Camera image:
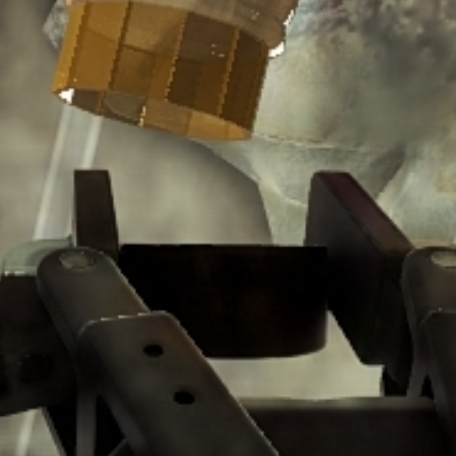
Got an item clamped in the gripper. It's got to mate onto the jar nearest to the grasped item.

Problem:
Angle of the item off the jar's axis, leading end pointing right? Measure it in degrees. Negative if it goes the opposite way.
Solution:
-12
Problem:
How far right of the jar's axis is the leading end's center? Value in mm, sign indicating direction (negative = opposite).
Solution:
16.6
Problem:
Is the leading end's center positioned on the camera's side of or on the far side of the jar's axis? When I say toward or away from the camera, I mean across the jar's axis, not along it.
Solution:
far side
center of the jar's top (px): (151, 116)
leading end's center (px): (211, 244)
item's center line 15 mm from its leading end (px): (211, 321)
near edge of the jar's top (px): (149, 97)
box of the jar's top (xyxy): [53, 87, 251, 141]
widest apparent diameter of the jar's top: 203 px
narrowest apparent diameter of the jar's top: 31 px
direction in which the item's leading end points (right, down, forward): [0.01, -1.00, 0.05]
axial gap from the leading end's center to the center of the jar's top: 20.9 mm
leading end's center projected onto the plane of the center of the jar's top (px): (234, 142)
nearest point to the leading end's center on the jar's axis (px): (127, 224)
